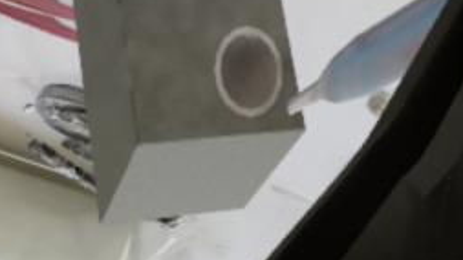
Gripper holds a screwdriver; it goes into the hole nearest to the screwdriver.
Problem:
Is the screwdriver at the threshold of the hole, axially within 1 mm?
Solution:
No
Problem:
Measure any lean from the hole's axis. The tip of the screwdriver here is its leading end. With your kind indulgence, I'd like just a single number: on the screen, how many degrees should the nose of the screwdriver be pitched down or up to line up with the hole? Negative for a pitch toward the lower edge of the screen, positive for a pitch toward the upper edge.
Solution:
-8°
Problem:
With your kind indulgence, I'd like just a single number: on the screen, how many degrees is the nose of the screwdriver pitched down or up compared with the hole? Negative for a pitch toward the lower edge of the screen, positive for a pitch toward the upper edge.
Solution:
+8°
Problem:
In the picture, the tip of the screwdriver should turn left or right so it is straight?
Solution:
right
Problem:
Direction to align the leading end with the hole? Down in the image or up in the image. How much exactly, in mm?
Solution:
11 mm up
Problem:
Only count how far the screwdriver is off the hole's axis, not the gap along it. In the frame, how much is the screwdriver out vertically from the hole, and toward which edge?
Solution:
11 mm, toward the bottom edge
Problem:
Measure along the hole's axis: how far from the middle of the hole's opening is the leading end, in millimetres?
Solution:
12 mm
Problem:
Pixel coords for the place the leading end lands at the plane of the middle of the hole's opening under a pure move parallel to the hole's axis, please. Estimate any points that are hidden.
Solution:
(274, 128)
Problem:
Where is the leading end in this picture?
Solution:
(290, 107)
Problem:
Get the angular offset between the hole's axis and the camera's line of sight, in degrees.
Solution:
26
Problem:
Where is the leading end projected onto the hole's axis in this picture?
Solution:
(263, 47)
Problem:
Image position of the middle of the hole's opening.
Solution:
(249, 70)
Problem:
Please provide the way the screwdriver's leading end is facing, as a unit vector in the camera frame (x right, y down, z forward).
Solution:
[-0.43, 0.26, 0.86]
